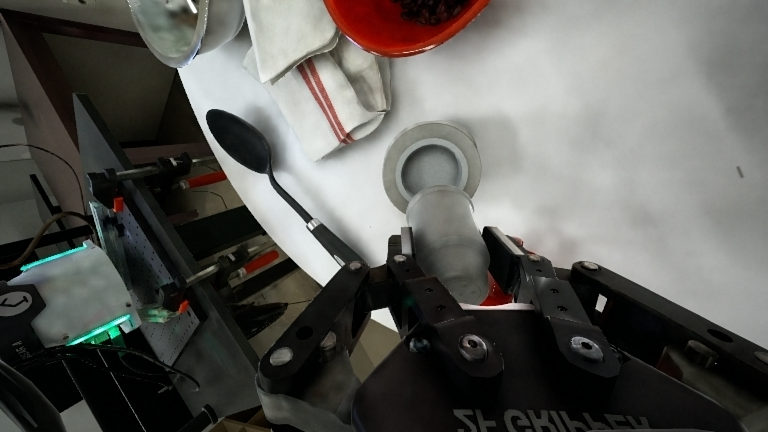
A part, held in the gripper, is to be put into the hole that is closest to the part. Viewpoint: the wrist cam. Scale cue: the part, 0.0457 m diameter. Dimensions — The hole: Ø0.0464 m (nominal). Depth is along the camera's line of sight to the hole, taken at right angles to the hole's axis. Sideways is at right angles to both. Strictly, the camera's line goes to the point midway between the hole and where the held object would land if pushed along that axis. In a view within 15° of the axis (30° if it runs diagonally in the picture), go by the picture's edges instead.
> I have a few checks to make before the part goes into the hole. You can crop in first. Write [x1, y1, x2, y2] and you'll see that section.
[250, 80, 520, 350]
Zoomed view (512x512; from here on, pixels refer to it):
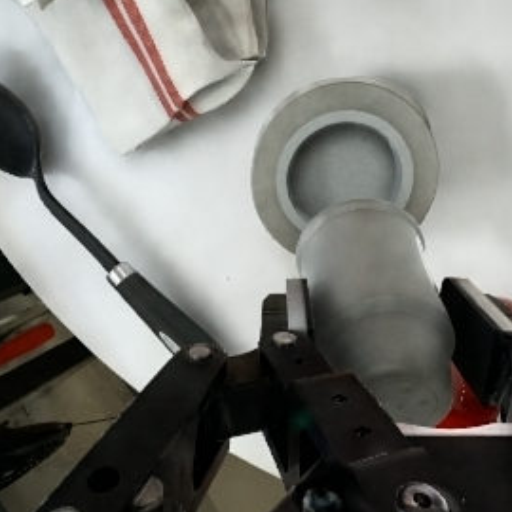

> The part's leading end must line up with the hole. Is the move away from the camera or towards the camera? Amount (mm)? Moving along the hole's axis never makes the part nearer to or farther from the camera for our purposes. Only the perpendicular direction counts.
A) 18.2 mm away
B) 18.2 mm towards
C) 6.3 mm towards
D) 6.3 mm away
B

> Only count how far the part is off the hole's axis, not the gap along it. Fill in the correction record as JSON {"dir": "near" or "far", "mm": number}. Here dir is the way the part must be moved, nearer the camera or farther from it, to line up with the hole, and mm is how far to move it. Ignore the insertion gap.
{"dir": "near", "mm": 18.2}

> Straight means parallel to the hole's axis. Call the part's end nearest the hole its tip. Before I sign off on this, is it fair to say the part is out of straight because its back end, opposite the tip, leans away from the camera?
Yes

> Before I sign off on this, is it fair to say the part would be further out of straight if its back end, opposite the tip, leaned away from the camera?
Yes
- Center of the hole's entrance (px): (344, 180)
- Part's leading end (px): (358, 252)
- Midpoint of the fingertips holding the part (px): (370, 304)
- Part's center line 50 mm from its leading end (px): (382, 348)
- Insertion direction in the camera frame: [0.02, -0.37, 0.93]
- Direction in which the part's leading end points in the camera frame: [0.04, -0.55, 0.83]
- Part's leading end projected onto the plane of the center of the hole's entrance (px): (346, 226)
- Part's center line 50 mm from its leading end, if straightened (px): (389, 319)
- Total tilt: 11°
